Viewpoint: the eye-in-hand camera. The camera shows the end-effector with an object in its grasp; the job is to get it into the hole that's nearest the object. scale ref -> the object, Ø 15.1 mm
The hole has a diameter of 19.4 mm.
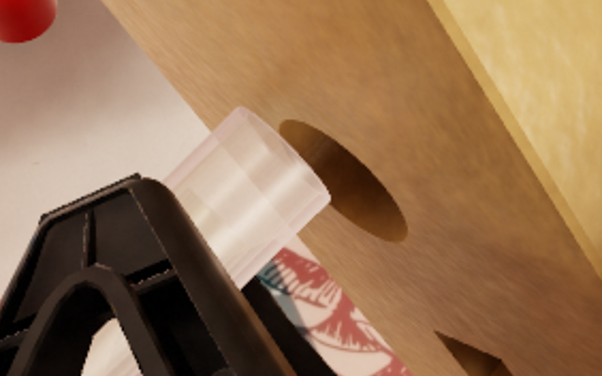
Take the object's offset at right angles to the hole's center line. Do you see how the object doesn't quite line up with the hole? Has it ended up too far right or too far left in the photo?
It's ended up too far left.
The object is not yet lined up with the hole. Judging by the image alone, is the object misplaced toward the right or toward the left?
Toward the left
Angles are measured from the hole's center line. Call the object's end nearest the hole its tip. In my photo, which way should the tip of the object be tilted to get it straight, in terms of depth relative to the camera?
Away from the camera
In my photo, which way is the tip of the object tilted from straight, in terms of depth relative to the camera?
Toward the camera
